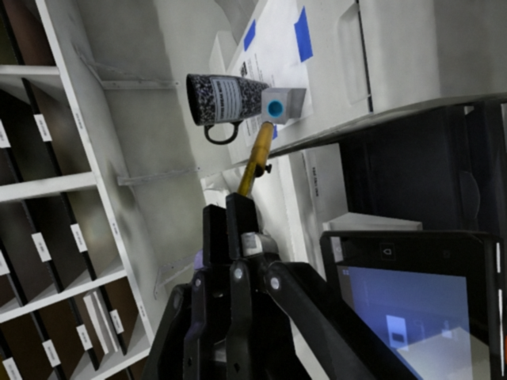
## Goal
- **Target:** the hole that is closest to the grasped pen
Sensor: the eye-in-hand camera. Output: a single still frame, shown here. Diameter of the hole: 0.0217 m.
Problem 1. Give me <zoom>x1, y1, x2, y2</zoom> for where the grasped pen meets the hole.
<zoom>220, 60, 320, 160</zoom>
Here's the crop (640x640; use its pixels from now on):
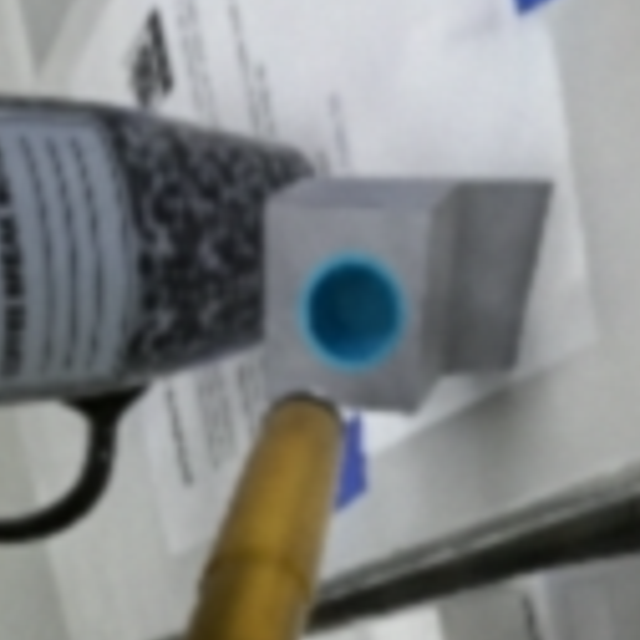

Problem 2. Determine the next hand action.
Tilt the grasped pen's tail end 10.6° left, pivoting on its leading end. Shift the grasped pen 11.8 mm up in the image. Then push it straight in.
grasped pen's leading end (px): [313, 400]
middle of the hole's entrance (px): [352, 313]
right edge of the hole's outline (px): [396, 318]
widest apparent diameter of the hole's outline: 98 px
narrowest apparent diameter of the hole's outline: 88 px
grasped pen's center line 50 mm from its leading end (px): [285, 496]
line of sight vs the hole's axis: 20.6°

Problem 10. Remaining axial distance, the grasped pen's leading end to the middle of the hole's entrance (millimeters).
Unclear from this far: probably 11 to 41 mm. A closer look would help.
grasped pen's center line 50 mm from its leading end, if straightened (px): [239, 485]
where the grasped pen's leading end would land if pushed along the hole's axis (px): [345, 364]
